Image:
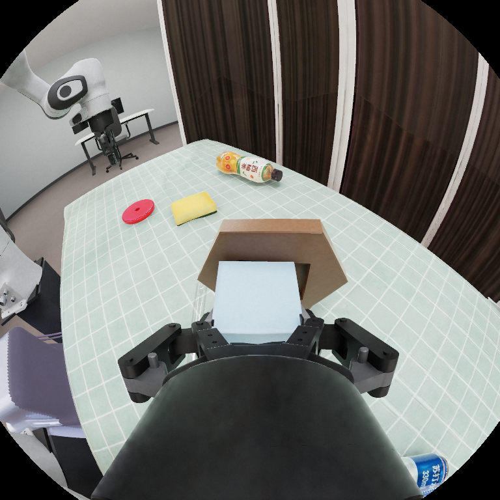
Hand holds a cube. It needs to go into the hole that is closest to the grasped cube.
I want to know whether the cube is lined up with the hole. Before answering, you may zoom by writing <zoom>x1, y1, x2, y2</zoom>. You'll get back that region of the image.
<zoom>180, 190, 380, 390</zoom>
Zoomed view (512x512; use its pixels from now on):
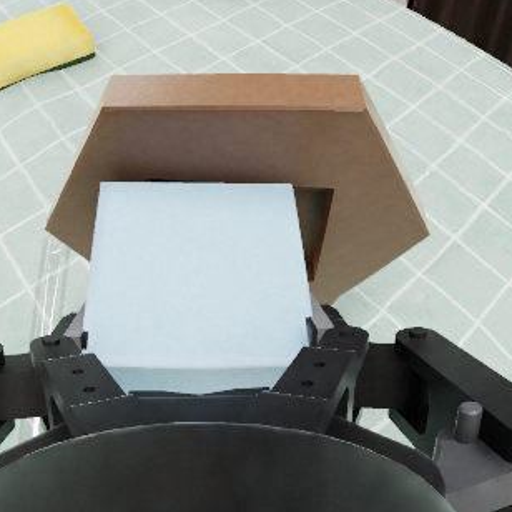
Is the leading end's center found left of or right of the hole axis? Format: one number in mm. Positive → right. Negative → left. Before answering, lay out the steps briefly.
Leading end at [196, 238], hole at [235, 237]
Gap along the axis ≈ 4.1 mm
Pushed straight in, it lands at [196, 230]
Its miss has a component of 39.4 px left
Scale that way ≈ 2.49 px/mm
Offset = 39.4 / 2.49 = 15.8 mm
So: -15.8
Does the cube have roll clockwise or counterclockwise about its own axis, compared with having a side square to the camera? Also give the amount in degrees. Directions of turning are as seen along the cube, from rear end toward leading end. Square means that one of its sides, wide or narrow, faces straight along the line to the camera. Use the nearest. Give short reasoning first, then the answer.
Across its leading end, its midline runs from [107, 240] to [285, 235]
Square to the camera, that would run from [107, 239] to [284, 237]
So it's rolled about 2° counterclockwise
So: 2° counterclockwise
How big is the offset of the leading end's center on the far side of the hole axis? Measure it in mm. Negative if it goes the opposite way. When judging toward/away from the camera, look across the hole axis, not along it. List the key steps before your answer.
Leading end at [196, 238], hole at [235, 237]
Gap along the axis ≈ 4.1 mm
Pushed straight in, it lands at [196, 230]
Its miss has a component of 4.8 px towards the camera
Scale that way ≈ 1.38 px/mm
Offset = 4.8 / 1.38 = 3.5 mm
So: -3.5
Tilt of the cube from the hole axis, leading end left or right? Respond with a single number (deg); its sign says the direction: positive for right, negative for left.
-5
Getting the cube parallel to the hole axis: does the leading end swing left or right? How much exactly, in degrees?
5° right
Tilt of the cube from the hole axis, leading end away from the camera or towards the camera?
away
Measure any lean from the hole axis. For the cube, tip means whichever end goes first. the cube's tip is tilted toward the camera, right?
no
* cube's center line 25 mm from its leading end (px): [196, 293]
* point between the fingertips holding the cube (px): [199, 326]
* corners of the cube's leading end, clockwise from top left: [90, 180], [293, 172], [278, 282], [121, 287]
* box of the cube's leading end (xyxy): [90, 172, 293, 287]
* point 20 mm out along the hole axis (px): [234, 280]
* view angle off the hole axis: 57°
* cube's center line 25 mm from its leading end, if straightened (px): [191, 295]
